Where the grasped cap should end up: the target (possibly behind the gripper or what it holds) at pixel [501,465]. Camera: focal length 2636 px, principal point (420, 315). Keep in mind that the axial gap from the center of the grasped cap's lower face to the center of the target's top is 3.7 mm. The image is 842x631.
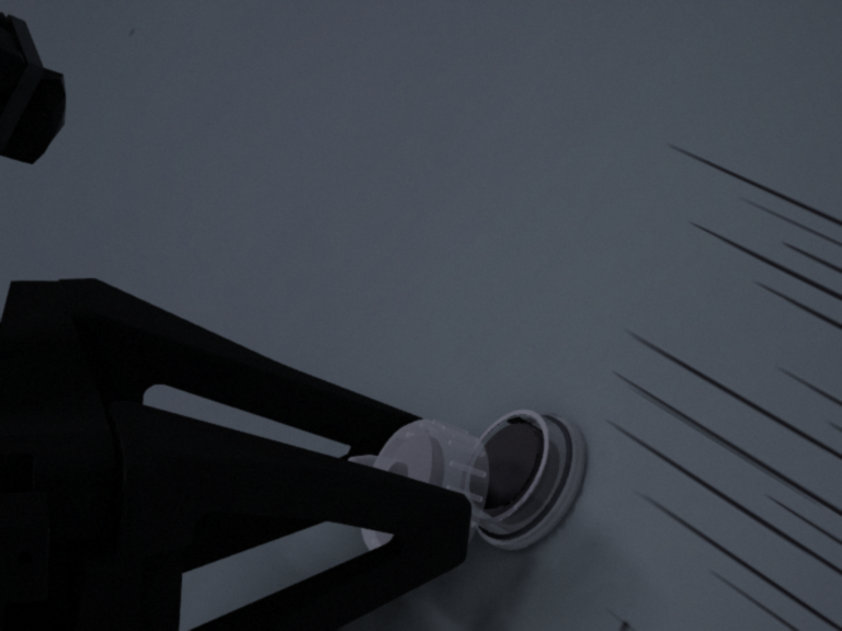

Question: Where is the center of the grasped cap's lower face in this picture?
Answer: (448, 505)

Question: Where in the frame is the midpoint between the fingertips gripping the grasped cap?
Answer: (445, 489)

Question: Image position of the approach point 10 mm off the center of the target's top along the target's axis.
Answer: (465, 444)

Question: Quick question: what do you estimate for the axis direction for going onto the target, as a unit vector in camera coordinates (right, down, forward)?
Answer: [0.73, 0.45, 0.52]

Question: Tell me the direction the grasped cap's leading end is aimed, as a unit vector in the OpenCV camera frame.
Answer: [0.84, 0.32, 0.43]

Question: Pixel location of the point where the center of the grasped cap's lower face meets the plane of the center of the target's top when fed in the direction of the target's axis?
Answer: (461, 513)

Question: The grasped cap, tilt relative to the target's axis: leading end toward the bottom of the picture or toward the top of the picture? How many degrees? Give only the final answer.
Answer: Up, 9 deg

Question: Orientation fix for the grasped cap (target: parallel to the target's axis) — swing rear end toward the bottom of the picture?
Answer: No

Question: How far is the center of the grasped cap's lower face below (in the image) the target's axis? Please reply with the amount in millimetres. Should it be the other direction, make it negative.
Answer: 12

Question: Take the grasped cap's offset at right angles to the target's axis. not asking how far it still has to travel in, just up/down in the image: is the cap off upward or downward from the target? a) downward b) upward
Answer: a

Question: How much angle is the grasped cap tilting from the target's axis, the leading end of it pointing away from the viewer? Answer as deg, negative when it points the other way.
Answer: -6

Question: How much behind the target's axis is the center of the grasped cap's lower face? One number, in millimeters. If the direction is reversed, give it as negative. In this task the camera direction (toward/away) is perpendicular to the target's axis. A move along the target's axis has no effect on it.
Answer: 4

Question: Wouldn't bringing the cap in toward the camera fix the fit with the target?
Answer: Yes
